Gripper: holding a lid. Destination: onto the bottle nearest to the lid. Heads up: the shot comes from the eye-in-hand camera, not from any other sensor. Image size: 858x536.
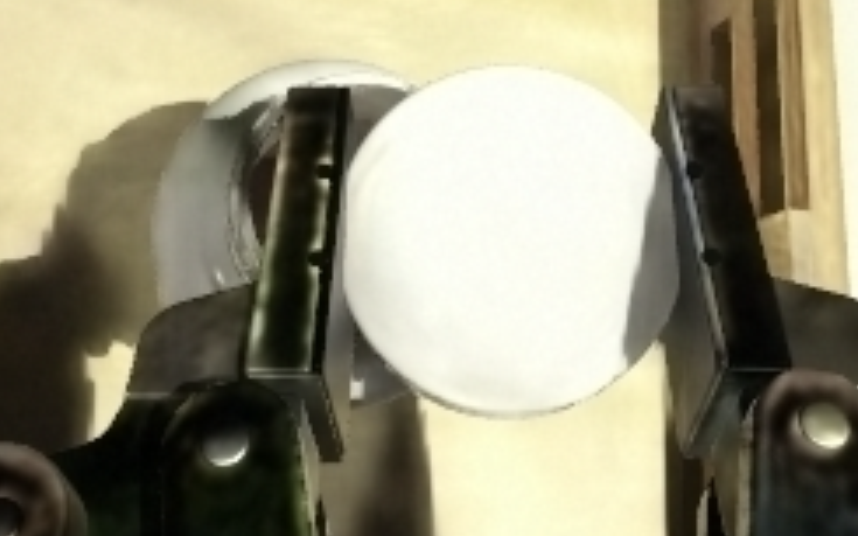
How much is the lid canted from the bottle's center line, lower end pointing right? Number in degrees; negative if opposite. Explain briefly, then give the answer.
Lower end at (506, 247)
10 mm back along its center line: (510, 230)
If it were straight, that would be at (534, 235)
The difference has a component of 22.8 px left
At about 8.41 px/mm, that's 22.8 / 8.41 = 2.7 mm
Its upper end leans asin(2.7 / 10) = 16° that way, so its lower end points right
=> +16
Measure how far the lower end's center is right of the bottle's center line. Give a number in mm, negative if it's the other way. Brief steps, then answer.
Lower end at (506, 247), bottle at (370, 195)
Gap along the axis ≈ 14.2 mm
Pushed straight on, it lands at (473, 262)
Its miss has a component of 104.6 px right
Scale that way ≈ 7.24 px/mm
Offset = 104.6 / 7.24 = 14.4 mm
=> +14.4
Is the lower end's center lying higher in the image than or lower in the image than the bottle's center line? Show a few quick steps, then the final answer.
Lower end at (506, 247), bottle at (370, 195)
Gap along the axis ≈ 14.2 mm
Pushed straight on, it lands at (473, 262)
Its miss has a component of 62.6 px down in the image
Scale that way ≈ 7.37 px/mm
Offset = 62.6 / 7.37 = 8.5 mm
=> lower
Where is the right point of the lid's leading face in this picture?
(669, 246)
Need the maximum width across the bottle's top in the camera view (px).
261 px
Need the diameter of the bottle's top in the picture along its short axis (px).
251 px
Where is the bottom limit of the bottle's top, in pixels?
(365, 329)
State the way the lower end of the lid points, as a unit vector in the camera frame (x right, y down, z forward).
[-0.02, 0.32, 0.95]
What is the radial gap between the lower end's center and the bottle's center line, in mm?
16.8 mm
